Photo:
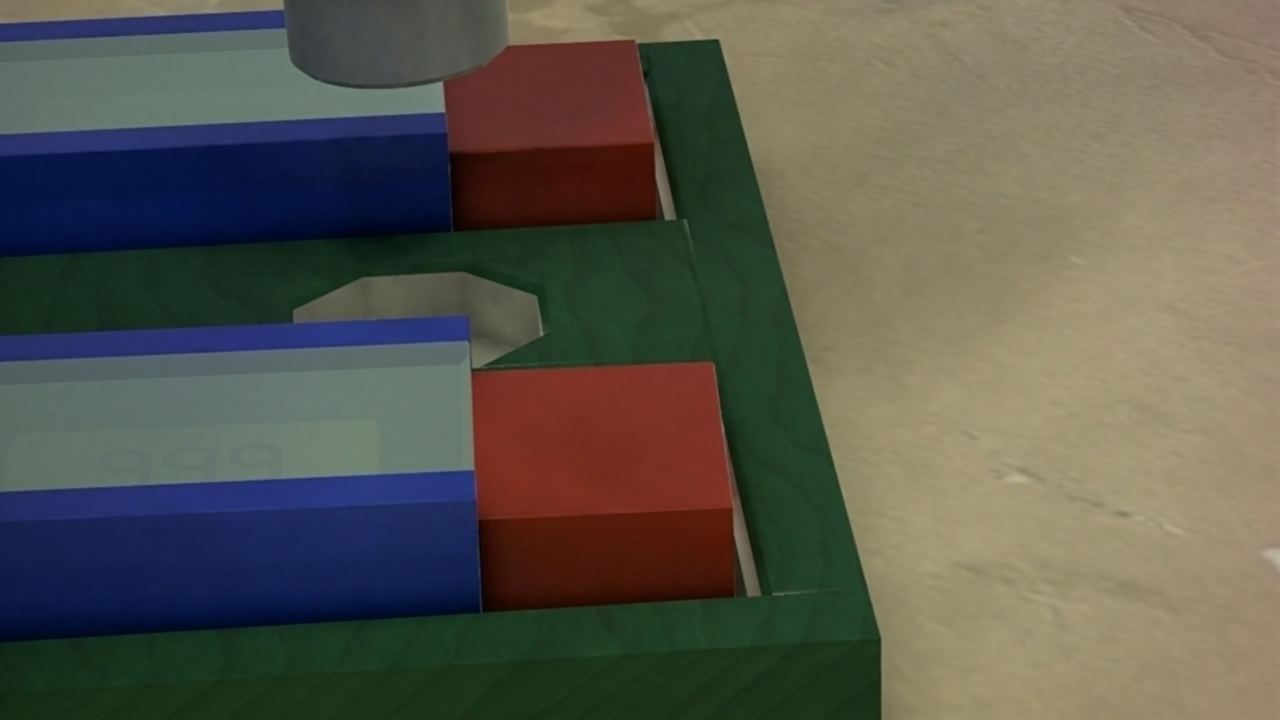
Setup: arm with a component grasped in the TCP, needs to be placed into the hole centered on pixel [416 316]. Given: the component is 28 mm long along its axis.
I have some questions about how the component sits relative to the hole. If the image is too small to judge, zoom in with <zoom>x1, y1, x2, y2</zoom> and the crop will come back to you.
<zoom>70, 0, 660, 590</zoom>
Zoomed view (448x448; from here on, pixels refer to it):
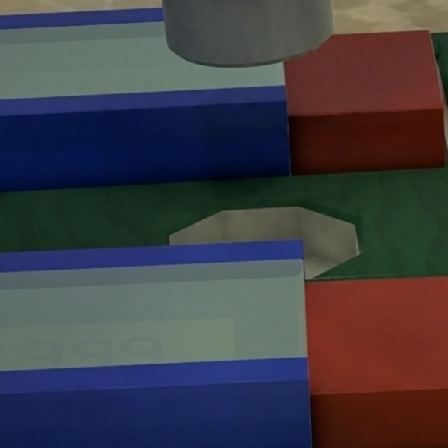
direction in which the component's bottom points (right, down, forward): [0.08, 0.91, 0.41]
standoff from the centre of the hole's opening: 29.0 mm
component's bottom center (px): (251, 39)

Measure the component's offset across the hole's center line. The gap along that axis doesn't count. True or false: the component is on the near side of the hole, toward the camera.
False

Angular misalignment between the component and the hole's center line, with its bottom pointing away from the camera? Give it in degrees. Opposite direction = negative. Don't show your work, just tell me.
-0.8
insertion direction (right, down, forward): [0.03, 0.91, 0.42]
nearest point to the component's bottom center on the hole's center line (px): (254, 65)
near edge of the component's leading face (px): (252, 69)

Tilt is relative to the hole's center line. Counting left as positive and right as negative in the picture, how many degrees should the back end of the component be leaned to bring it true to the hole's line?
-2.8°

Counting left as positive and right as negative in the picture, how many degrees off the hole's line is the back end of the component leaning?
2.8°

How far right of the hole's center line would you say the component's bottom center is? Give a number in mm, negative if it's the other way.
-0.3
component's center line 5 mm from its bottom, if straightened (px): (249, 9)
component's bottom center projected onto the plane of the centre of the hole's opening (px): (260, 211)
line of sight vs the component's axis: 70.0 deg
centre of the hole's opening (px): (263, 240)
